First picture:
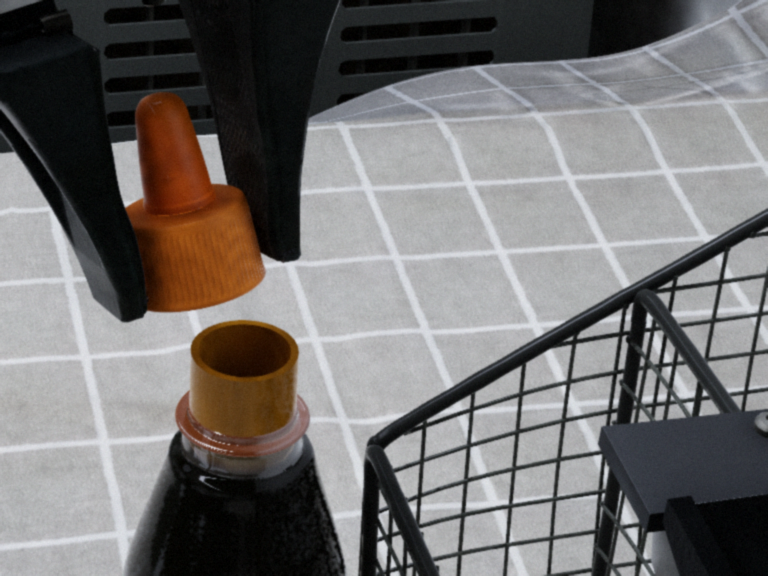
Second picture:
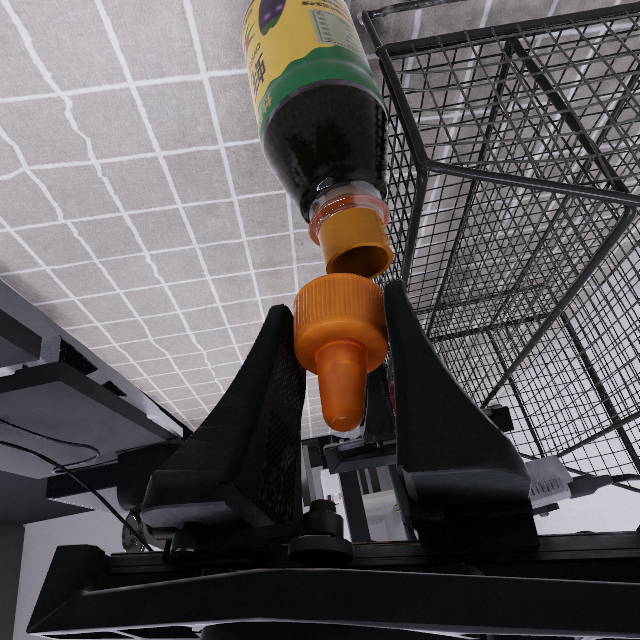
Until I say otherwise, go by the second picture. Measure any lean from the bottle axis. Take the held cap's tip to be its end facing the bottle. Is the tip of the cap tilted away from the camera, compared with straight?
Yes
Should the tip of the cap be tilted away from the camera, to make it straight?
No
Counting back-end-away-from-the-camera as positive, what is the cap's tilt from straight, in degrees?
-17 degrees
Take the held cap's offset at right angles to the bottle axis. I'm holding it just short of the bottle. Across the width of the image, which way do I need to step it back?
To the right.
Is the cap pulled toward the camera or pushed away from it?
pulled
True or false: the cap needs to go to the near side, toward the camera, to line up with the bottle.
False
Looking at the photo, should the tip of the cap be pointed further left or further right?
It should be pointed further left.
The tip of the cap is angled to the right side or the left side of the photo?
It is angled to the right side.
